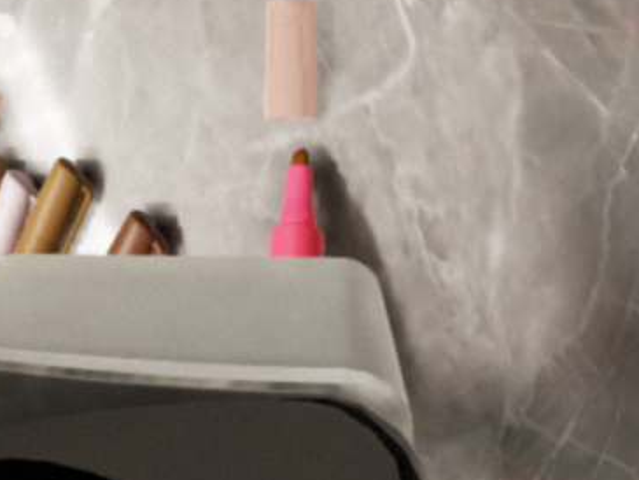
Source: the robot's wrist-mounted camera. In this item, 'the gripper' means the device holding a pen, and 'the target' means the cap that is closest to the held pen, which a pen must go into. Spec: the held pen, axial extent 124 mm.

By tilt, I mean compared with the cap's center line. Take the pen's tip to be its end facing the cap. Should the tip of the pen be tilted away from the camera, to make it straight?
No

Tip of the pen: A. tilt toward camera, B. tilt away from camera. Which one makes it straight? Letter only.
A

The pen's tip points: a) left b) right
b

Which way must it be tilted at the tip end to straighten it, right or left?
left

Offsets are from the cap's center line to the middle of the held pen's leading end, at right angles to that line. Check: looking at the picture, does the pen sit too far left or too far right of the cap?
Too far right

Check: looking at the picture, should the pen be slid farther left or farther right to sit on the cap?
Farther left
